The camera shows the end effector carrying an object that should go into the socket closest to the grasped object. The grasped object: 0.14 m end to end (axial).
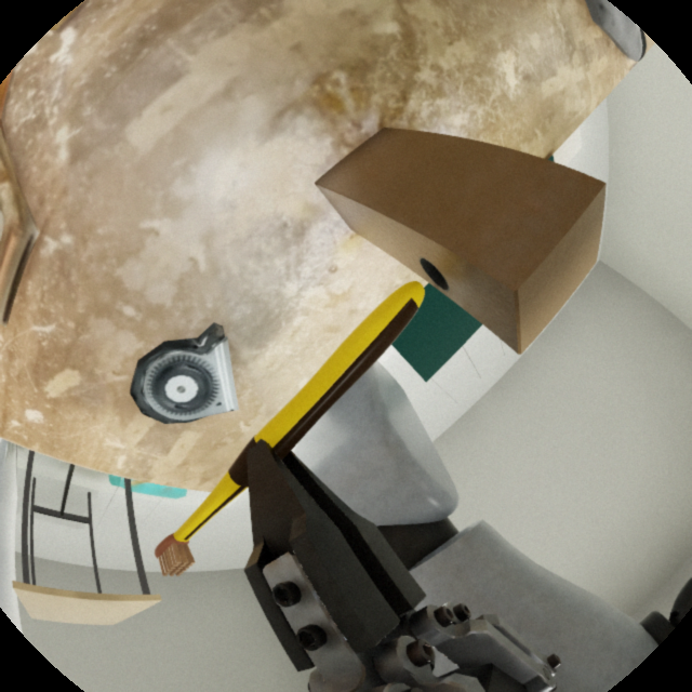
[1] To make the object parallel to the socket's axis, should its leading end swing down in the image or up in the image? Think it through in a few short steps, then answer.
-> Leading end at [420, 285]
50 mm back along its center line: [302, 412]
If it were straight, that would be at [298, 400]
The difference has a component of 10.8 px down in the image
At about 3.4 px/mm, that's 10.8 / 3.4 = 3.2 mm
Its tail end leans asin(3.2 / 50) = 4° that way, so its leading end points up in the image
Answer: Down
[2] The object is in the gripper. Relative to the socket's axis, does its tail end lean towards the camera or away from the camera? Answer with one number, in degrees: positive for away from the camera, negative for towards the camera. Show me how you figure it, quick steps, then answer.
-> If it were straight, the object would be seen about 78° from end-on
It's seen about 71° from end-on
Its tail end leans 78 - 71 = 7° towards the camera, so its leading end points away from the camera
Answer: -7
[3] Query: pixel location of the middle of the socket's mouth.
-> [434, 274]
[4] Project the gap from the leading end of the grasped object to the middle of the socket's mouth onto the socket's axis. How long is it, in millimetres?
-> 5.4 mm
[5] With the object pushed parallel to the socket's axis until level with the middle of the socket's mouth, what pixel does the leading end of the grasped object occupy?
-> [433, 273]
